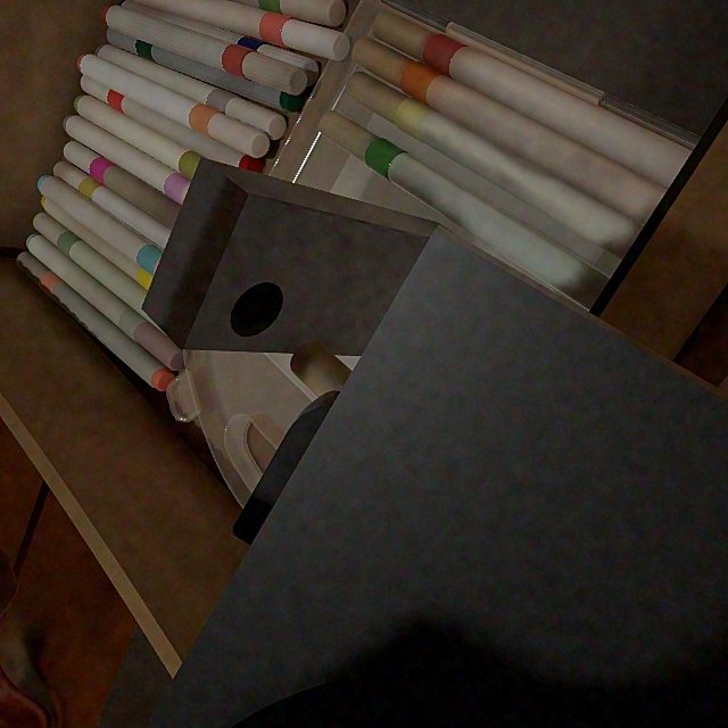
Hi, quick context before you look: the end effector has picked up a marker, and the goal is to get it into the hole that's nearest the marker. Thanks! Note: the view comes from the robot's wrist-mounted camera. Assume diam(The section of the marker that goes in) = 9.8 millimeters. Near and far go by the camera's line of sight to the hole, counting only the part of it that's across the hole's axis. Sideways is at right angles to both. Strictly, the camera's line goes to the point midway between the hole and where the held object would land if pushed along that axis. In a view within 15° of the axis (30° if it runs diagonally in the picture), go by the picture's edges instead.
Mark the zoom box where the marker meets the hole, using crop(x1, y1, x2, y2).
crop(170, 240, 350, 420)
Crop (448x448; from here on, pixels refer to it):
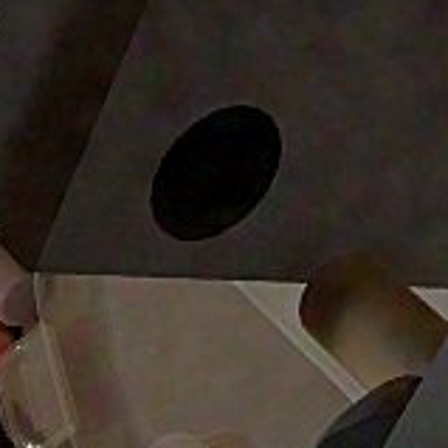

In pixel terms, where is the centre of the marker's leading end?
[335, 290]

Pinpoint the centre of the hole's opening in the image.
[217, 174]

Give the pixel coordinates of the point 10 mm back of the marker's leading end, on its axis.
[397, 347]

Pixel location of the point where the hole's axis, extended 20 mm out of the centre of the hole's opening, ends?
[342, 287]

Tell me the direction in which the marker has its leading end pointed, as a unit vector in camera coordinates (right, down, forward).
[-0.63, -0.54, 0.56]

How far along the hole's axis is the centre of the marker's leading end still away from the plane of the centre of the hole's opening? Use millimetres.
12.5 mm

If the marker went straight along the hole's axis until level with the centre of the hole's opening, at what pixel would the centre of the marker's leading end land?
[260, 222]

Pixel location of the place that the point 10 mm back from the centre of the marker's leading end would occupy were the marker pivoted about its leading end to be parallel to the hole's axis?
[399, 348]

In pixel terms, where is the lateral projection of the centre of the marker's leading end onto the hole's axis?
[294, 243]

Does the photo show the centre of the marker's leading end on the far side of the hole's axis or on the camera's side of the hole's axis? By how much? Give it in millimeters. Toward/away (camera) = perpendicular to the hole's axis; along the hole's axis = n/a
9.7 mm to the far side
